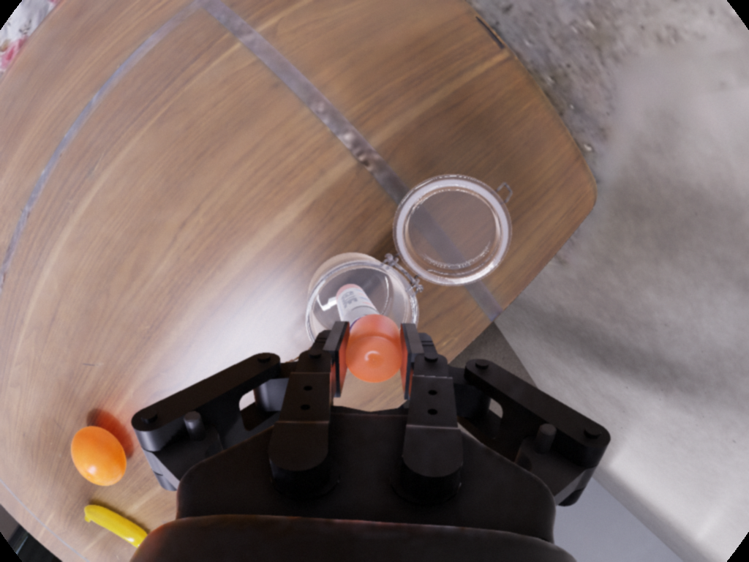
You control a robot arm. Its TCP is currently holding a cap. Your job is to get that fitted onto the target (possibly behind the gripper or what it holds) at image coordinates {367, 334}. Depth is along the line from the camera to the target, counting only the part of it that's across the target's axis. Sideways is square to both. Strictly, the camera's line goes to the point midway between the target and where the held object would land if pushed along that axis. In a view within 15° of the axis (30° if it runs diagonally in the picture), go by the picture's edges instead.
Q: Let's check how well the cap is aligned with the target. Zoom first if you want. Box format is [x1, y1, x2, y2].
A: [300, 270, 430, 400]
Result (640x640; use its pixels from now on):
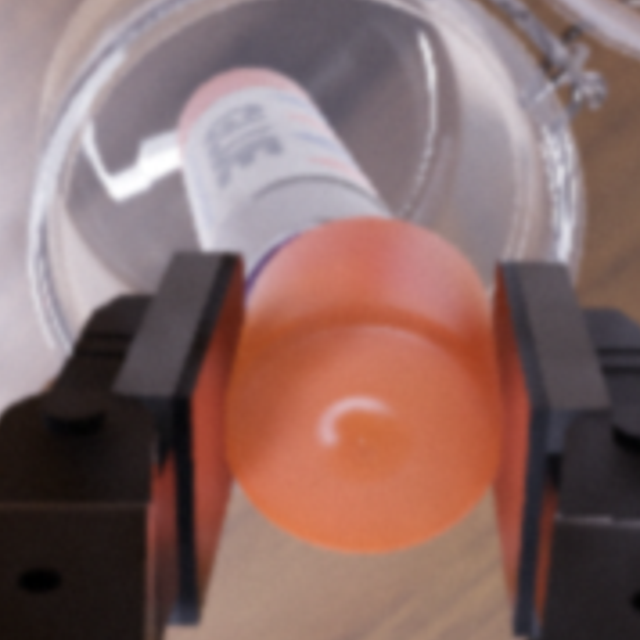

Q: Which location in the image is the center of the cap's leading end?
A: (369, 333)

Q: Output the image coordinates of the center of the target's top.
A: (330, 316)

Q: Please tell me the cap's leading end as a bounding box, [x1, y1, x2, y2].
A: [245, 216, 494, 442]

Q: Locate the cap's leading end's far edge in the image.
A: (418, 434)

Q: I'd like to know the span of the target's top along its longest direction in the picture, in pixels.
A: 203

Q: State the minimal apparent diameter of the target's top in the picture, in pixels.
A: 187

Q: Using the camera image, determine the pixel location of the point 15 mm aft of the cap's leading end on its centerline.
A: (365, 394)

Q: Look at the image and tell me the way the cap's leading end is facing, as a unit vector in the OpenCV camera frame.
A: [0.02, -0.23, 0.97]

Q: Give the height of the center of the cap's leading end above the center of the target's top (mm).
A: 22.0

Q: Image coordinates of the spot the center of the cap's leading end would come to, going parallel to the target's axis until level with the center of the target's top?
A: (336, 270)

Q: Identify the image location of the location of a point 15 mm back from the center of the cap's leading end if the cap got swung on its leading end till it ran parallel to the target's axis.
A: (396, 384)

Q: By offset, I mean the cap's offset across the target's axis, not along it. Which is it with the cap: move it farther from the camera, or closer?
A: Move it farther from the camera, 5.0 mm.

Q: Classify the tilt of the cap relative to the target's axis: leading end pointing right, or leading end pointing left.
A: Right

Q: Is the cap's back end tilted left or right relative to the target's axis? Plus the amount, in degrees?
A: 12.0° left
